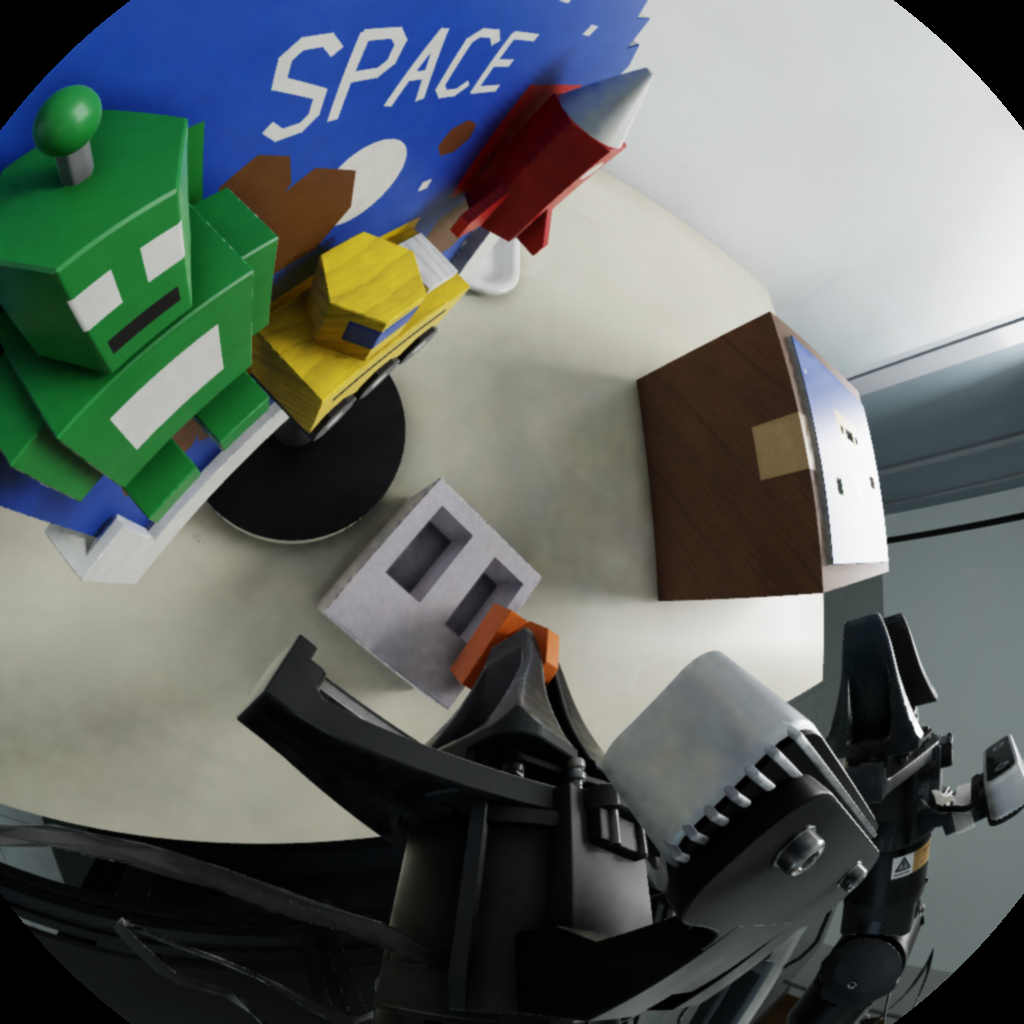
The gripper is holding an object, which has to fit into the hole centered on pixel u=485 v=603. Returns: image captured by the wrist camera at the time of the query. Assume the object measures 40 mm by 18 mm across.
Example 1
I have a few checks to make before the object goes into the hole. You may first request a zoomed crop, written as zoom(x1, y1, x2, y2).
zoom(320, 530, 650, 860)
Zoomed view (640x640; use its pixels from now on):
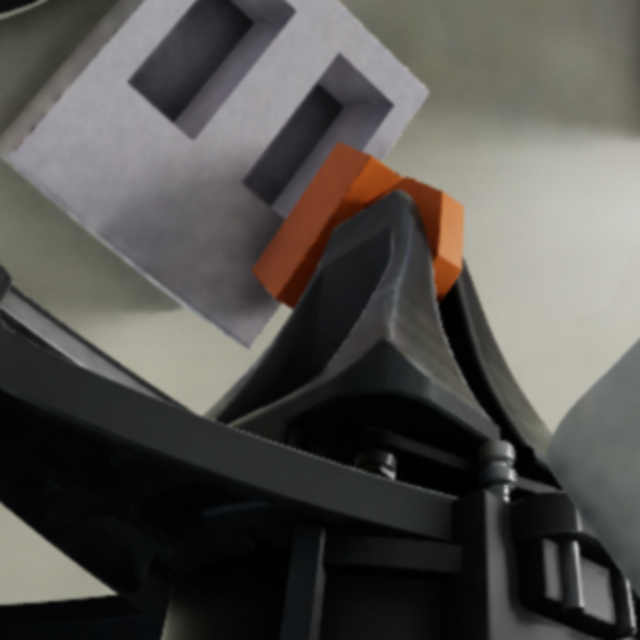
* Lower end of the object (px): [321, 223]
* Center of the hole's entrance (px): [321, 142]
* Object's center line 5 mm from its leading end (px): [328, 228]
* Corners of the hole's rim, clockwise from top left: [339, 52], [394, 104], [303, 234], [240, 182]
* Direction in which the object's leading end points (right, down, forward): [-0.40, 0.03, 0.92]
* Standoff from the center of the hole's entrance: 6.6 mm
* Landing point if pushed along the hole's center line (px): [310, 221]
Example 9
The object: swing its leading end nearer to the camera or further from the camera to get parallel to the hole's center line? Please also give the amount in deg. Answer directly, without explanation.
Nearer, 5°
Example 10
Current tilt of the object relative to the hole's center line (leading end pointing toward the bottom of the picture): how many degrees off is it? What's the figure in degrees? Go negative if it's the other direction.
-9
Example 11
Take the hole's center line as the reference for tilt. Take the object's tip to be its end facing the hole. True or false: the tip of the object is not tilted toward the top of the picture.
False
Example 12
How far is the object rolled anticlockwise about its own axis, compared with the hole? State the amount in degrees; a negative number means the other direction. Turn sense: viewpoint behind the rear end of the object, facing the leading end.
7
